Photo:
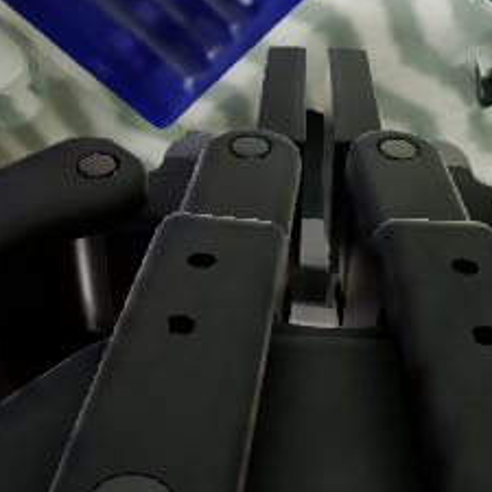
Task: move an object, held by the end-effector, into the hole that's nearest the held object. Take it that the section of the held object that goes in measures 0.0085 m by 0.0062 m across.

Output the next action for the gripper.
Twist the object 26° counterclockwise, as seen from its back end. Then slide it straight in.
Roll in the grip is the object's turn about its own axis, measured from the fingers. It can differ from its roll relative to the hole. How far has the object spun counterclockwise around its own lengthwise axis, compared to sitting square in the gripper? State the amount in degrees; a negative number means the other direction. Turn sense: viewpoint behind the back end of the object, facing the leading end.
-28
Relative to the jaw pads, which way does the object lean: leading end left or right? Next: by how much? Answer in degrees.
Left, 2°
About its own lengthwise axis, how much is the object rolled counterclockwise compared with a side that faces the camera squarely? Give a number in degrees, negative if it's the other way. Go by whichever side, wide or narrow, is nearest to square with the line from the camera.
-24
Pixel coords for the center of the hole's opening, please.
(301, 283)
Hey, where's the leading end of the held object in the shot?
(312, 213)
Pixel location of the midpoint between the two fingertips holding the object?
(315, 100)
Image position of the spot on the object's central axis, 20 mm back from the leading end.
(324, 126)
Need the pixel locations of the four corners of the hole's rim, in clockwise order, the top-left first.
(273, 264), (331, 270), (331, 304), (270, 298)
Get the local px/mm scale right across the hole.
4.8
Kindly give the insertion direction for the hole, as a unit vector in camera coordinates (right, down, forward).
[-0.10, 0.82, 0.57]
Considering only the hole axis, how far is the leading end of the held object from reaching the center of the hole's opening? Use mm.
19.0 mm
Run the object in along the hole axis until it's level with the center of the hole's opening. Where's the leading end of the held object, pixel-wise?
(303, 284)
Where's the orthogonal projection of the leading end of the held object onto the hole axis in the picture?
(311, 213)
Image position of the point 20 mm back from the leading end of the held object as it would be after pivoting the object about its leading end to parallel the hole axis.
(324, 127)
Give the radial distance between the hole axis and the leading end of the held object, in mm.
0.3 mm
